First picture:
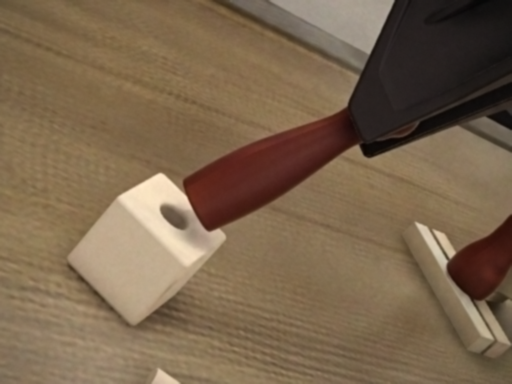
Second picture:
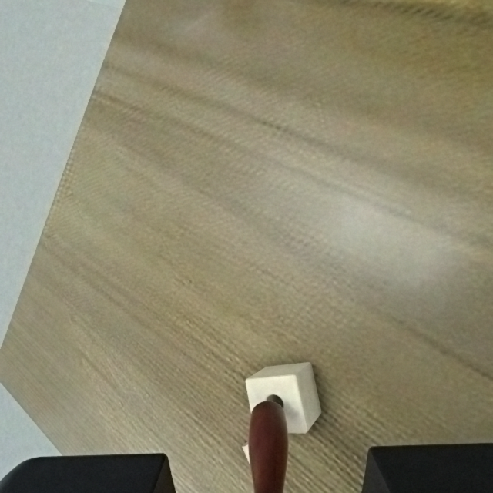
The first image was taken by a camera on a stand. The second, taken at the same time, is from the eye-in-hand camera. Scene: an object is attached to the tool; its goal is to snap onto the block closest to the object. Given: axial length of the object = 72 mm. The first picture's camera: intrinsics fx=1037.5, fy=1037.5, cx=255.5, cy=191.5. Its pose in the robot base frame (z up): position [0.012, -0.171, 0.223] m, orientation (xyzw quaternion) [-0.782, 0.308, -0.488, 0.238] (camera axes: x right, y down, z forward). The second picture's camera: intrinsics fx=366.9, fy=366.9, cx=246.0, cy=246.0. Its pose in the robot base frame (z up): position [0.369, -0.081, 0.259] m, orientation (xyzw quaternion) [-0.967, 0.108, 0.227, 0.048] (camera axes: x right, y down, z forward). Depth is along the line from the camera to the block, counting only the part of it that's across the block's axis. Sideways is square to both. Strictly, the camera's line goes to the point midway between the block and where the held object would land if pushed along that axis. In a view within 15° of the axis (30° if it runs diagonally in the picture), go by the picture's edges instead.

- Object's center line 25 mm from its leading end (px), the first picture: [272, 168]
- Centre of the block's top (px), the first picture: [175, 216]
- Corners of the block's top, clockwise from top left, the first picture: [117, 194], [162, 170], [229, 236], [190, 267]
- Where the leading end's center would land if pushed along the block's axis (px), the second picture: [273, 410]
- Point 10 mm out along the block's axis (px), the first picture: [195, 193]
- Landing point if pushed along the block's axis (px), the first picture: [180, 222]
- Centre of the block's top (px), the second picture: [274, 405]

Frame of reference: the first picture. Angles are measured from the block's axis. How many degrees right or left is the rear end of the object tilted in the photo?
22° right.

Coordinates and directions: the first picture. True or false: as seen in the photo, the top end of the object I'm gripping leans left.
False
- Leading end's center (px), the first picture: [195, 206]
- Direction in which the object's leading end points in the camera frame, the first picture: [-0.89, 0.44, 0.07]
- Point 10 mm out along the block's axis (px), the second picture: [266, 412]
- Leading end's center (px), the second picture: [268, 415]

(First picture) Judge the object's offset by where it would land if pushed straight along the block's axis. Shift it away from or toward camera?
Away

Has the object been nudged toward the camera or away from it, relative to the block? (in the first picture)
Toward it
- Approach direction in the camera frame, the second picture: [0.45, 0.04, 0.89]

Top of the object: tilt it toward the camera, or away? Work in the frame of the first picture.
Toward
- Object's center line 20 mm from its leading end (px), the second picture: [269, 444]

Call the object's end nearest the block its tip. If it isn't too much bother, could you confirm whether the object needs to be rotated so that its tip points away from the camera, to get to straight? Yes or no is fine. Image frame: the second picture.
No

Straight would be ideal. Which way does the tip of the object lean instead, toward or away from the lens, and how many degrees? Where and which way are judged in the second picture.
Away from the lens, 7°
